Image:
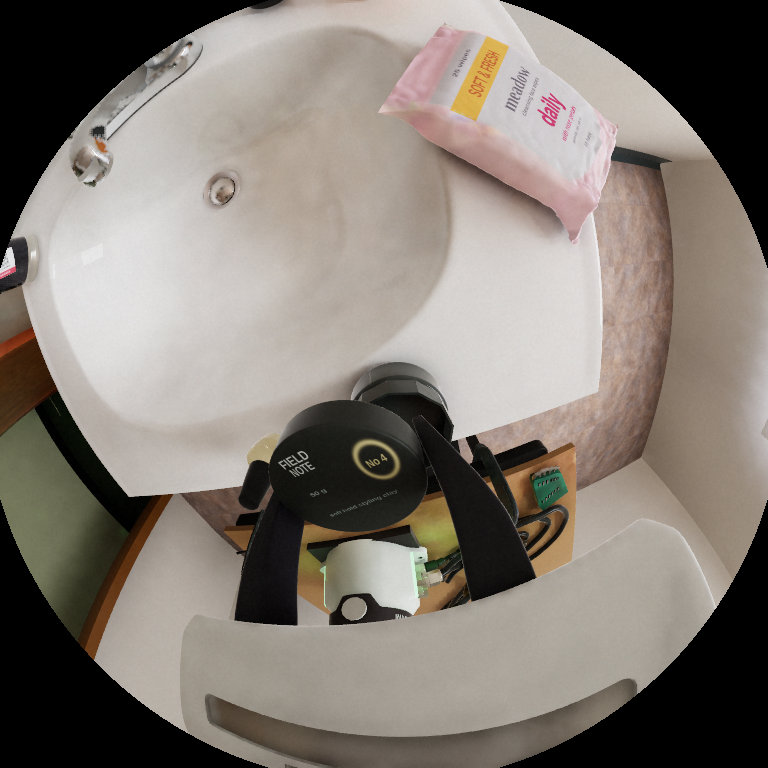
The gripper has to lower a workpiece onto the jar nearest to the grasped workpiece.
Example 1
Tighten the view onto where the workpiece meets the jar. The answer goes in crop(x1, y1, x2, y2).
crop(180, 180, 550, 550)
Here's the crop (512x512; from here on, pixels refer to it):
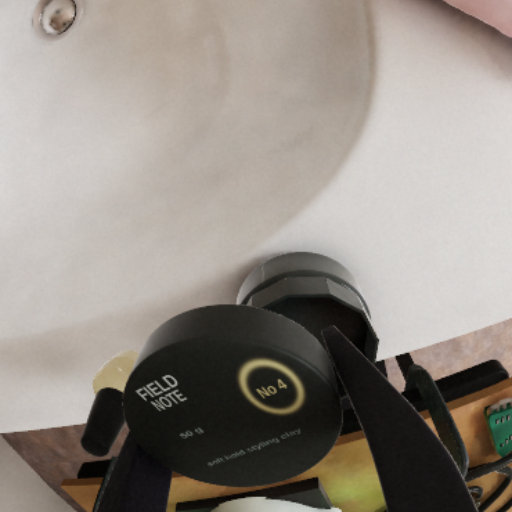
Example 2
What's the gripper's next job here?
Shift the workpiece 29 mm right and 10 mm to the far side. Then guide it straight on.
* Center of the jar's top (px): [305, 358]
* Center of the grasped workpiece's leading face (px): [234, 389]
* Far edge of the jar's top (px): [303, 410]
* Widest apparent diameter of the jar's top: 147 px
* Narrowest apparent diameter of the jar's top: 115 px
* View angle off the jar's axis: 38°
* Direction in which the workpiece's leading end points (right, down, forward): [-0.03, -0.45, 0.89]
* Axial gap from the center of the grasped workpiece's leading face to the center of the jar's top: 30 mm
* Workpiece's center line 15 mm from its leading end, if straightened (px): [231, 419]
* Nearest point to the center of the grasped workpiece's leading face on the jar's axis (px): [311, 406]
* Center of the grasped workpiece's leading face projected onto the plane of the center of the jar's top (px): [239, 341]
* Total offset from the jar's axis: 30 mm
